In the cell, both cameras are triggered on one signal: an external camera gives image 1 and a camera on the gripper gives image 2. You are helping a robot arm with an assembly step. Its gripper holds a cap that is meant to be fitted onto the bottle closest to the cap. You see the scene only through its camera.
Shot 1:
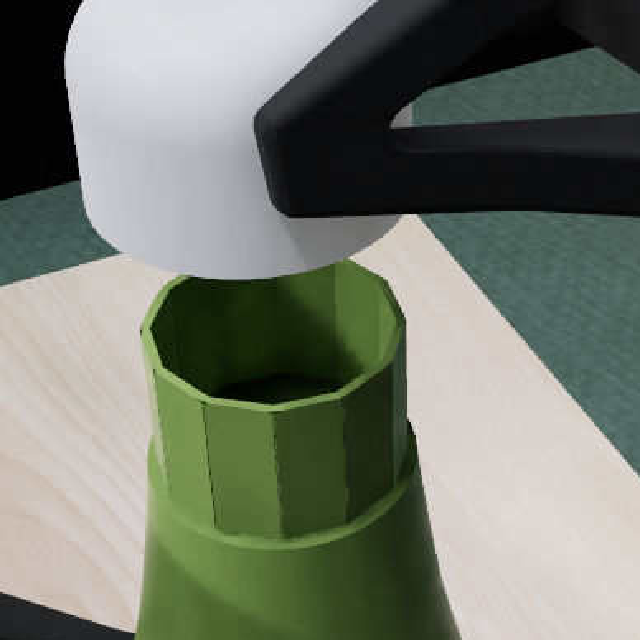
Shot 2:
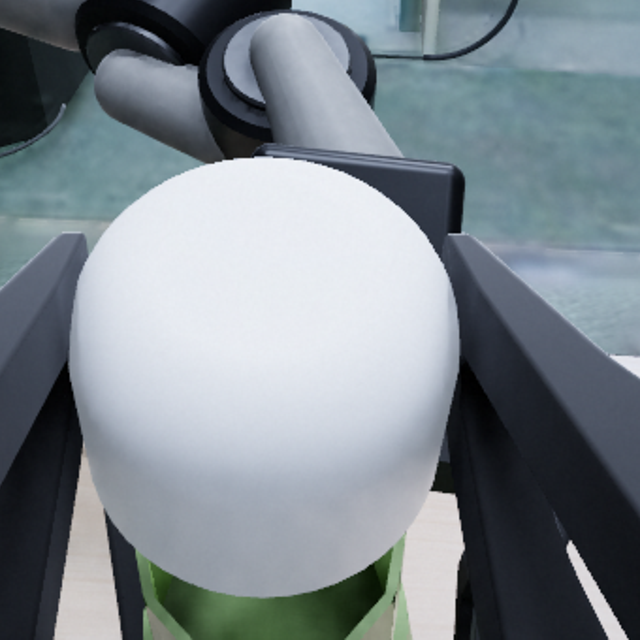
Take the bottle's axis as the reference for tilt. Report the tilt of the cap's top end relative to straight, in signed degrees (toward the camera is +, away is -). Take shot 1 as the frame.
-3°
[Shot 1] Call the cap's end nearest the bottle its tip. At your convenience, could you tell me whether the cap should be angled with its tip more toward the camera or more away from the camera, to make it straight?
Away
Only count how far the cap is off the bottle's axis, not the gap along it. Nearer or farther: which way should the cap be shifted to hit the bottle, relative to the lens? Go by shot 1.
Farther
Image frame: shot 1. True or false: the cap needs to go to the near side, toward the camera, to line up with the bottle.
False
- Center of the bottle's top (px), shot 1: [274, 323]
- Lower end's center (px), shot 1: [250, 187]
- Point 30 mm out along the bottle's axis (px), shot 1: [263, 145]
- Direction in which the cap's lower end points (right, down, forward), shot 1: [-0.02, 0.78, 0.62]
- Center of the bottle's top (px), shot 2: [269, 530]
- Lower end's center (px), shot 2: [263, 417]
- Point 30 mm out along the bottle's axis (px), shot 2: [260, 407]
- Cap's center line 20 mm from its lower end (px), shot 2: [266, 319]
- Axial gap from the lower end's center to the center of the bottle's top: 24.2 mm
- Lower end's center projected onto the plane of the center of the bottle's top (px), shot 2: [269, 514]
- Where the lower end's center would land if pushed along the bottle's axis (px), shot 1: [259, 328]
